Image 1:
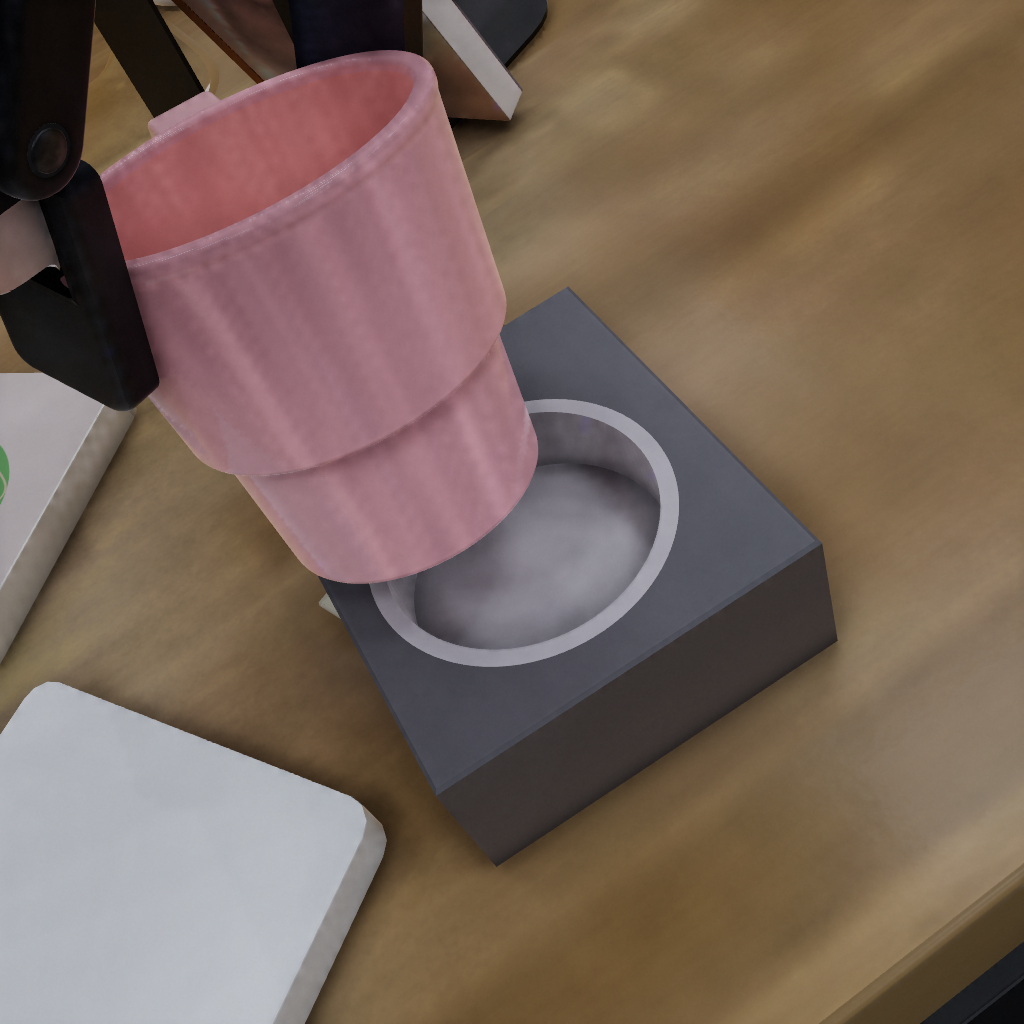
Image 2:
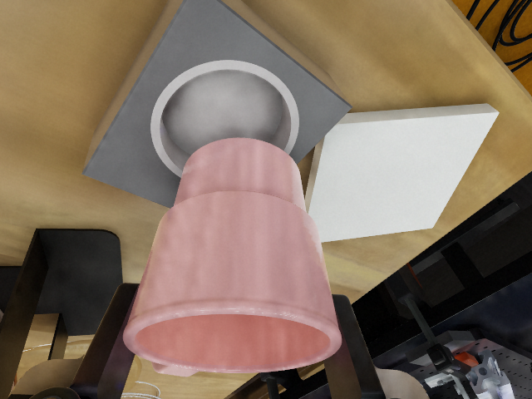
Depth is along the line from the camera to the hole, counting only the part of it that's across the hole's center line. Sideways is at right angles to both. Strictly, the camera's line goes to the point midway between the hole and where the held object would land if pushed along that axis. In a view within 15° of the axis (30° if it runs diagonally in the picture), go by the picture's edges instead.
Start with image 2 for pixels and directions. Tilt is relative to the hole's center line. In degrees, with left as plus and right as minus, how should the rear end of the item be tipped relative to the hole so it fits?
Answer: -11°

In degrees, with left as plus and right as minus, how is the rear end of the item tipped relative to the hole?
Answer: +11°

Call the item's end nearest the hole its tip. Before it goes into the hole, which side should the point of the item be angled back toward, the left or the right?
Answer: It should be angled back toward the left.

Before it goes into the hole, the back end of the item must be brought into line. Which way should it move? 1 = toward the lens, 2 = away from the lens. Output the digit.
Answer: 1

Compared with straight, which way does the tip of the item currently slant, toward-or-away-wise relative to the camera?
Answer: Toward the camera

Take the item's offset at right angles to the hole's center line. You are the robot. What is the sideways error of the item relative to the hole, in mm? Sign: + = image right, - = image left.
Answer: +2 mm

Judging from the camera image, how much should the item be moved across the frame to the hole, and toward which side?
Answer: 2 mm toward the left

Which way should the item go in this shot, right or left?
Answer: It should go left.

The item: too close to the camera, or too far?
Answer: Too far

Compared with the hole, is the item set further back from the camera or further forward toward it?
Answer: Further back

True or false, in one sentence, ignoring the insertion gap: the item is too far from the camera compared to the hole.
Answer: True, it is too far from the camera.
